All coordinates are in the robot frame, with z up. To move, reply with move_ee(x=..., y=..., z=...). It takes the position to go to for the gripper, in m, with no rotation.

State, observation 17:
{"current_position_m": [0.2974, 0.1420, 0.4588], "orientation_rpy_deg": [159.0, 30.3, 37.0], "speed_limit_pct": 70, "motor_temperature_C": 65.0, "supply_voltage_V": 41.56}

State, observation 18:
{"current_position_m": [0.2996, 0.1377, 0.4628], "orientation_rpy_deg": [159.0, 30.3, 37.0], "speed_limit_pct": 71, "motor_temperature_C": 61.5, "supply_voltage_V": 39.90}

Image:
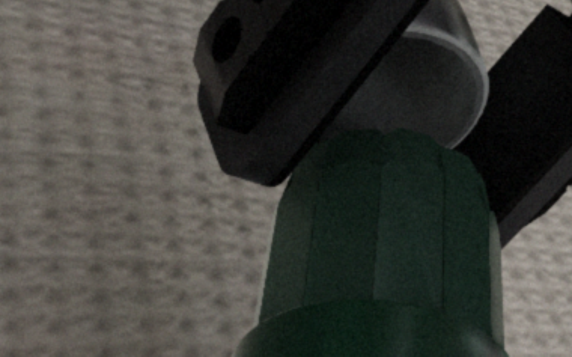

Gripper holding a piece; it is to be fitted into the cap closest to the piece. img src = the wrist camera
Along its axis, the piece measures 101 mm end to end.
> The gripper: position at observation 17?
[0.2974, 0.1420, 0.4588]
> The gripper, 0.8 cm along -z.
move_ee(x=0.2996, y=0.1377, z=0.4548)
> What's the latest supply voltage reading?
39.90 V
